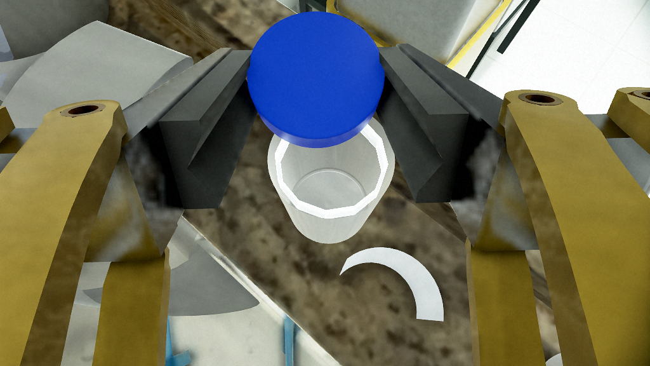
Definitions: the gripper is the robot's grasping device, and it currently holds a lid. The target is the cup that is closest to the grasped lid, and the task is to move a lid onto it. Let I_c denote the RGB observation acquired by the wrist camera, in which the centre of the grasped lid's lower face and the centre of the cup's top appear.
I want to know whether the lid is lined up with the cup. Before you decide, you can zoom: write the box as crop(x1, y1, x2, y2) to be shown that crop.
crop(160, 0, 500, 340)
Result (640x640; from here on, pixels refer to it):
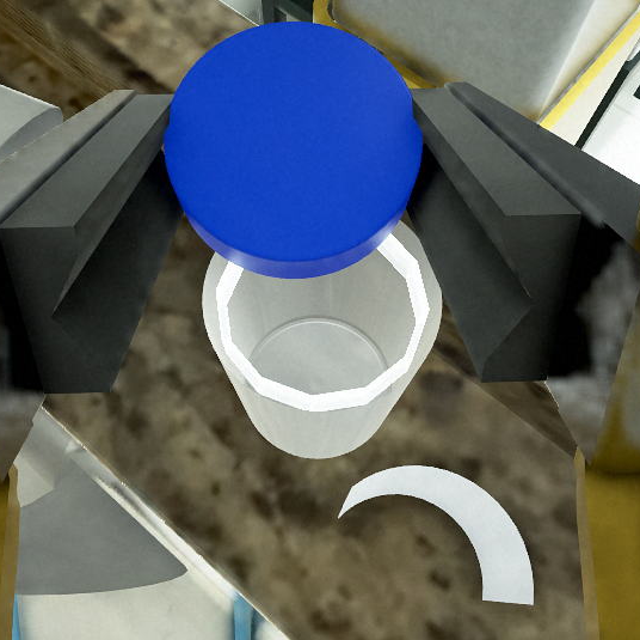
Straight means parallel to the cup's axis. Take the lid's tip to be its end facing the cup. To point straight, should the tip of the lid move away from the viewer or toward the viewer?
toward
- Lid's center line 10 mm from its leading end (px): (293, 136)
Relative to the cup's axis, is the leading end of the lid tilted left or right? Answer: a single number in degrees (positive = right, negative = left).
-0.1
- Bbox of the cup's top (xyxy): [217, 209, 427, 401]
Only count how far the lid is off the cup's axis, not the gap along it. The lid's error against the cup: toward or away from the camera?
Away
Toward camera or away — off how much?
25 mm away from the camera.
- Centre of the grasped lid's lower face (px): (294, 162)
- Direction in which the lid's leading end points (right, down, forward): [-0.01, 0.18, 0.98]
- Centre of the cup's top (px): (322, 299)
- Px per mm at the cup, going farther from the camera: 4.9
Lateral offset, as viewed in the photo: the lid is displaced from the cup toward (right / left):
Left
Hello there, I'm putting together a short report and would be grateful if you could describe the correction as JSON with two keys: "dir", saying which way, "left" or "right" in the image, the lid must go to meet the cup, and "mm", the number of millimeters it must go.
{"dir": "right", "mm": 5}
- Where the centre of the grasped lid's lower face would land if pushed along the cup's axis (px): (294, 183)
